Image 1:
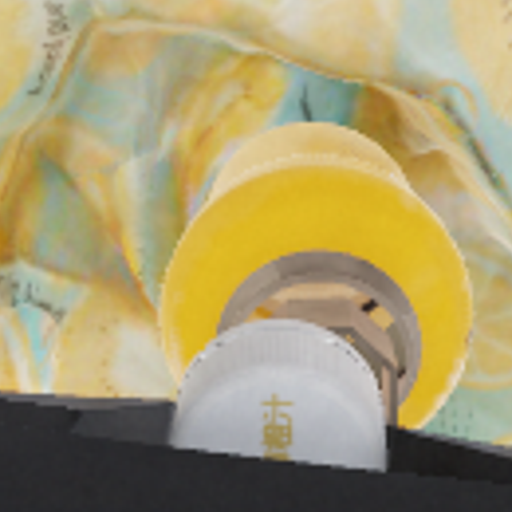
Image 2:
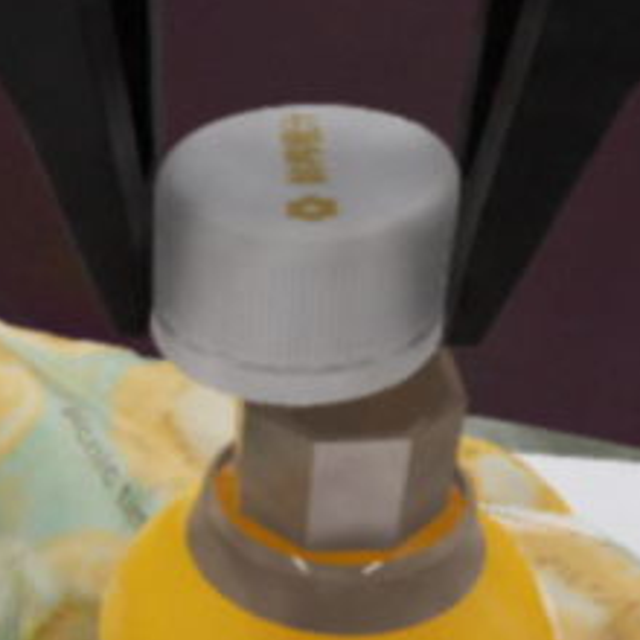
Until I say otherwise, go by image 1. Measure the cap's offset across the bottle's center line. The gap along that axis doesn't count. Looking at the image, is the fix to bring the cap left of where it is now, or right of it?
The fix is to bring it right.
